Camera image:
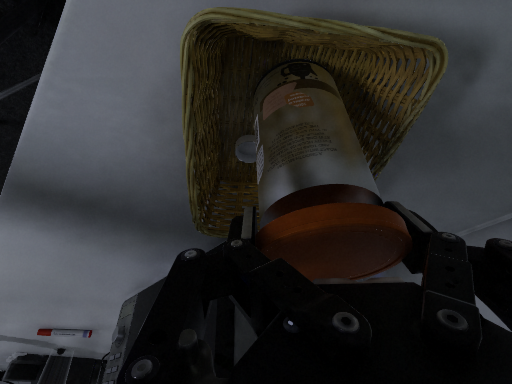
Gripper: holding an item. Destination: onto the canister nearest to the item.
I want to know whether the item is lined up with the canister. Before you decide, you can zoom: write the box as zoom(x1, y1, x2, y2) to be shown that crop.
zoom(210, 80, 470, 340)
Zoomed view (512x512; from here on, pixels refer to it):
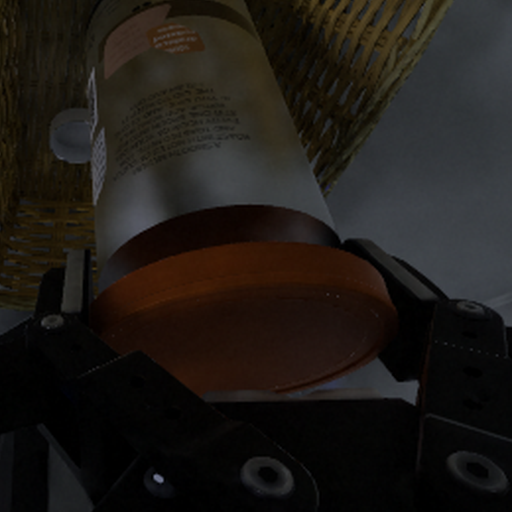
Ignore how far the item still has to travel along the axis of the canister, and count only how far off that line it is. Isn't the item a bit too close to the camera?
Yes
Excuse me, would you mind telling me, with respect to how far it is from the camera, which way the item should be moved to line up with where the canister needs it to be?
Farther from the camera
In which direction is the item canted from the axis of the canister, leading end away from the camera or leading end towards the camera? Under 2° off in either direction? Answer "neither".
Towards
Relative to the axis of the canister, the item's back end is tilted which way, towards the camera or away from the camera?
Away
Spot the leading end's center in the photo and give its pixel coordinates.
(228, 321)
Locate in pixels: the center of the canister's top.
(217, 282)
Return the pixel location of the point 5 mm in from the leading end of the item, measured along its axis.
(231, 339)
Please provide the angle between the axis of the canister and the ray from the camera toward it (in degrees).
59°
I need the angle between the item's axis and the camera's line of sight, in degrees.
66°
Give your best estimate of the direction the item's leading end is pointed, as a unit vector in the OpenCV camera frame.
[-0.03, -0.81, 0.59]
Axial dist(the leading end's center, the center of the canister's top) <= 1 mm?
No
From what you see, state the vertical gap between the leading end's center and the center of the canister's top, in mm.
20 mm
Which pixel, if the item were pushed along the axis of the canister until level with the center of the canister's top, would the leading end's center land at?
(214, 259)
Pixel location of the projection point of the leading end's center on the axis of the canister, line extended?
(230, 342)
